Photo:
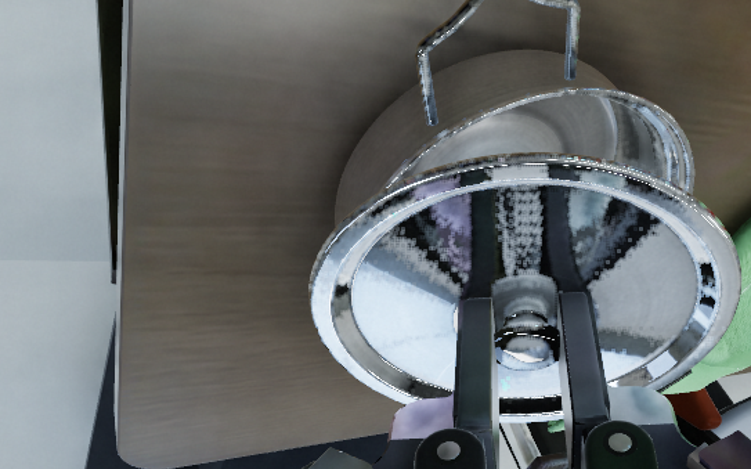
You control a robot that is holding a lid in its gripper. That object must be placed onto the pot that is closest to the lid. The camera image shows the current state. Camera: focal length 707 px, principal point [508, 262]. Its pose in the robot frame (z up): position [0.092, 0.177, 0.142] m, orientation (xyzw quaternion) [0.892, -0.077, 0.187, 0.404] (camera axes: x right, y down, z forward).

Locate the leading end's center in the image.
[525, 308]

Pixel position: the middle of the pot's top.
[528, 255]

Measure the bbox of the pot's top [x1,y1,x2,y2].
[338, 88, 693, 375]

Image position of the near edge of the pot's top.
[458, 126]

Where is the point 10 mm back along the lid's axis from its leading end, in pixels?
[527, 343]

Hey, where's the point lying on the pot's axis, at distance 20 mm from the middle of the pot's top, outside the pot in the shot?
[562, 311]

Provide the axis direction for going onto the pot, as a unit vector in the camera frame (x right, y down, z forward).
[-0.40, -0.69, 0.60]

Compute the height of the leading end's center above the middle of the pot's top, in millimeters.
19.5

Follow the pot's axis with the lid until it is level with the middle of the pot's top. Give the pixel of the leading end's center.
[493, 252]

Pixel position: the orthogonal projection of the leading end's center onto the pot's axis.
[561, 309]

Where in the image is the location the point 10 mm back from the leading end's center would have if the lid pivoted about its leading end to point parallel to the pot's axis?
[543, 340]

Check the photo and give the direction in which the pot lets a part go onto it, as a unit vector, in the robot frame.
[0.00, 0.00, -1.00]

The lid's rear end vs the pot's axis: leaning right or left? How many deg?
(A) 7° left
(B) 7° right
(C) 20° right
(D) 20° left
D

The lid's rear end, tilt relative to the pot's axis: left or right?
left

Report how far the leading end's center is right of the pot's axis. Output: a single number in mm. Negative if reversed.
-7.4

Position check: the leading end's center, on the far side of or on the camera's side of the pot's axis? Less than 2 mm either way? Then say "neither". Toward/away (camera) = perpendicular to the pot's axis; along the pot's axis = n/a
camera's side

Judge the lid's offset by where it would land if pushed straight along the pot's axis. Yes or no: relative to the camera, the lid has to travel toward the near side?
No

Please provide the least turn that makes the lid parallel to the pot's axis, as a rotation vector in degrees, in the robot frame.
[0, 22, 0]

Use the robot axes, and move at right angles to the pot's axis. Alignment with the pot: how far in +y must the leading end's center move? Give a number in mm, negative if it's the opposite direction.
-5.5
